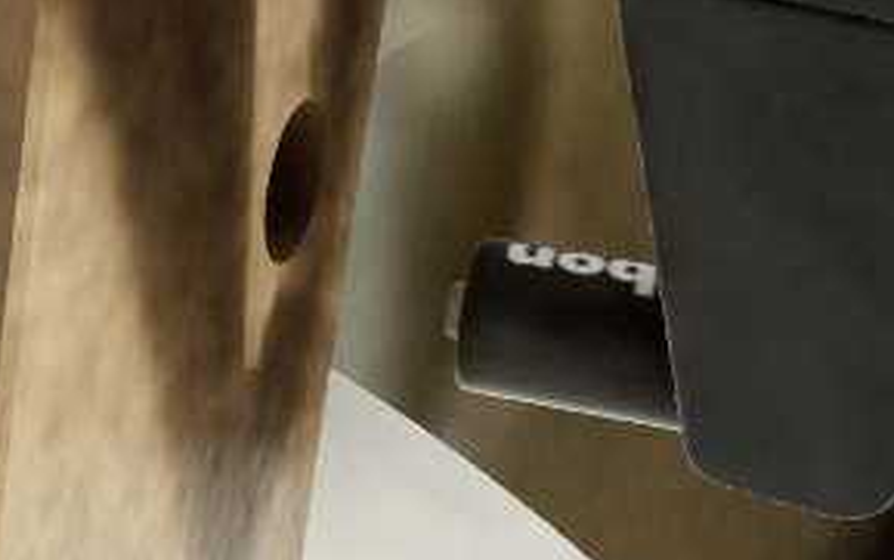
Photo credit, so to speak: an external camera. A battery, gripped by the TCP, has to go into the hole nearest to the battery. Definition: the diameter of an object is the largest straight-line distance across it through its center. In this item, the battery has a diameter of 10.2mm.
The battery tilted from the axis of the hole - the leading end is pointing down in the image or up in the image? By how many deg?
3° down

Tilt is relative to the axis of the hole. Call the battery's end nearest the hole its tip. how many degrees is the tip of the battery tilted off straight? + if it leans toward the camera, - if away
+6°

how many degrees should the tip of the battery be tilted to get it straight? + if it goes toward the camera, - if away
-6°

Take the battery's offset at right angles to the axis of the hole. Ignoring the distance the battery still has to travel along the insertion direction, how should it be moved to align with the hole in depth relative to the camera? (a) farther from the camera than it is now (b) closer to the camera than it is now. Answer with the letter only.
b
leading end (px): (450, 308)
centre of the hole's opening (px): (295, 182)
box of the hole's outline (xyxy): [264, 98, 323, 264]
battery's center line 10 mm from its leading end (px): (606, 335)
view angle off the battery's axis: 84°
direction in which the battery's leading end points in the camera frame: [-0.93, -0.15, 0.33]
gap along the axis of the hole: 10.6 mm
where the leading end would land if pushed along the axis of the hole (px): (301, 275)
